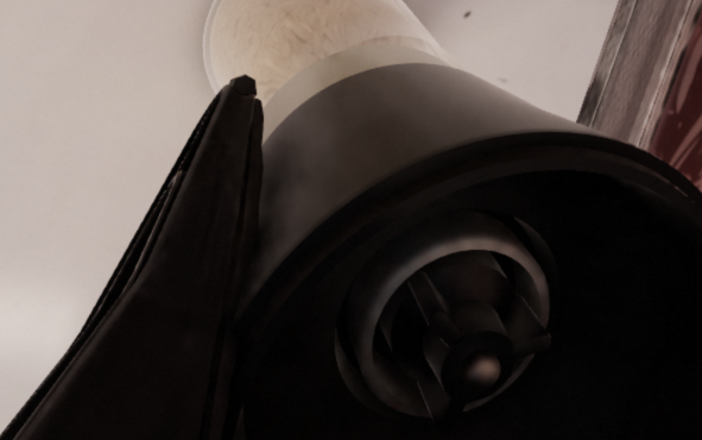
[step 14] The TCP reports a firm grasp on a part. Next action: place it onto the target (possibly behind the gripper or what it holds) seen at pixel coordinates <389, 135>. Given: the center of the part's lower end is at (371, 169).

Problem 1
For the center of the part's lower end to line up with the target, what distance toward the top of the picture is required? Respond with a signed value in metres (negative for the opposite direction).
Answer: 0.002

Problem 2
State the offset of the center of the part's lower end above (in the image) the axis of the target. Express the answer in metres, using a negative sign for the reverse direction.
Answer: -0.002

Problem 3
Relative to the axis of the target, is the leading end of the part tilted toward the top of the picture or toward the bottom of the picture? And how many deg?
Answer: 4 degrees up

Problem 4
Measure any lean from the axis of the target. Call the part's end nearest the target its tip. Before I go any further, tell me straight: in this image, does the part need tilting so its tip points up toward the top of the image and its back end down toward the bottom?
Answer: No

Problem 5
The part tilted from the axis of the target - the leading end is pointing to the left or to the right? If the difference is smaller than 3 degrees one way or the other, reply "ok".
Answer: ok

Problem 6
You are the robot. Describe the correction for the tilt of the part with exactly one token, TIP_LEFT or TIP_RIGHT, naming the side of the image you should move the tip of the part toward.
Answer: TIP_LEFT

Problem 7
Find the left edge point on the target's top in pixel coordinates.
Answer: (286, 148)

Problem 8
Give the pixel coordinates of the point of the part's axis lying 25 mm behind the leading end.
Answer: (415, 250)

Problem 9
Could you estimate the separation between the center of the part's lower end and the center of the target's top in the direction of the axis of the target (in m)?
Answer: 0.010

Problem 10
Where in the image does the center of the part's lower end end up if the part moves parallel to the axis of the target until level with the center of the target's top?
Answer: (356, 148)

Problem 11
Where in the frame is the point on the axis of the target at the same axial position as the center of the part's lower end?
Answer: (405, 154)
